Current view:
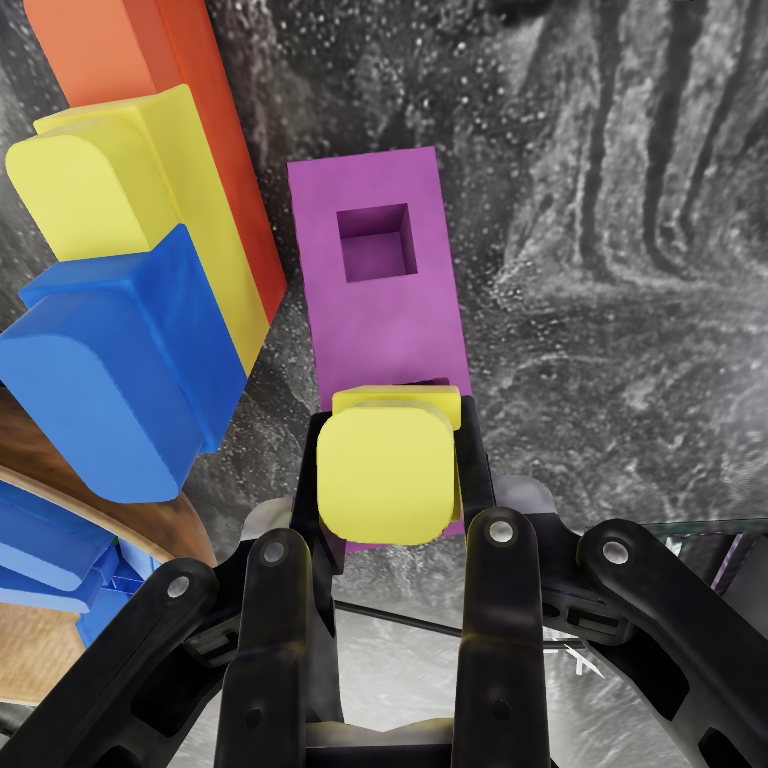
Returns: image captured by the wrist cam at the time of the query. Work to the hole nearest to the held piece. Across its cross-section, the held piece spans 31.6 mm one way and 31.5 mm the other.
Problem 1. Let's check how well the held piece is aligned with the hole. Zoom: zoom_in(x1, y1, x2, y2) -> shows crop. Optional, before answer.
zoom_in(320, 320, 540, 540)
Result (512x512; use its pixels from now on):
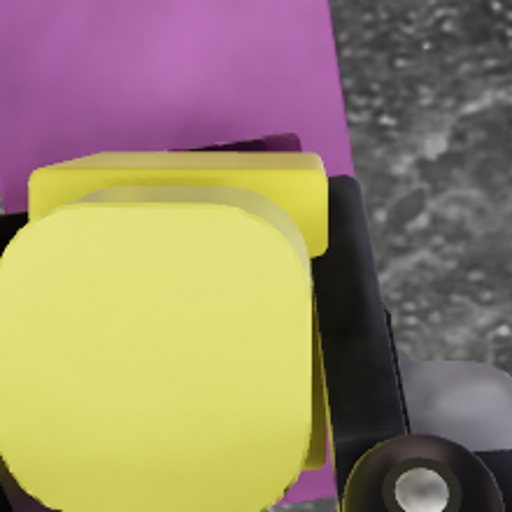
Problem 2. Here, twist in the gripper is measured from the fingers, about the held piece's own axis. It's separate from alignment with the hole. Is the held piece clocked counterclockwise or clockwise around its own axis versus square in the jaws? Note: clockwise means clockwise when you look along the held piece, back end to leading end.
Clockwise
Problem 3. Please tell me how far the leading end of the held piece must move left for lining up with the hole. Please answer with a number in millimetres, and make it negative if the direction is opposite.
0.1
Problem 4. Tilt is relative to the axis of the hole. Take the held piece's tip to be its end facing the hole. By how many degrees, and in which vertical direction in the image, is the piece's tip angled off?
4° up
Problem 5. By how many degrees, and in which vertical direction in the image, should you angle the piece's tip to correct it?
4° down
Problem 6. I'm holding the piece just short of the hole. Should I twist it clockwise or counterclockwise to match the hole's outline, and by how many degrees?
Counterclockwise, 8 degrees.
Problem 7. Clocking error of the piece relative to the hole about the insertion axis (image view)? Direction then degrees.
CW 8 deg
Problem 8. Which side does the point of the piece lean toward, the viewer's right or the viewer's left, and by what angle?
The viewer's right, 12°
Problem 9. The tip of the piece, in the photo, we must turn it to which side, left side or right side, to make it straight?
left
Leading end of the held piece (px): (206, 266)
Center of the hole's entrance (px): (199, 266)
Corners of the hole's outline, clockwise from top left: (63, 165), (298, 130), (334, 366), (98, 404)
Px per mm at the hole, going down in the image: 6.9
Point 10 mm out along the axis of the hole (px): (207, 272)
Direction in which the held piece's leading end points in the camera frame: [0.14, -0.04, 0.99]
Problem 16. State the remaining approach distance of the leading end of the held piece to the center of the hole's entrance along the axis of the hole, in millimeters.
Unclear from nearly end-on: roughly 0 to 14 mm. A side view would help.
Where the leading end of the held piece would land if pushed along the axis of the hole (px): (200, 262)
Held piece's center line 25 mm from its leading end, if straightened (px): (231, 283)
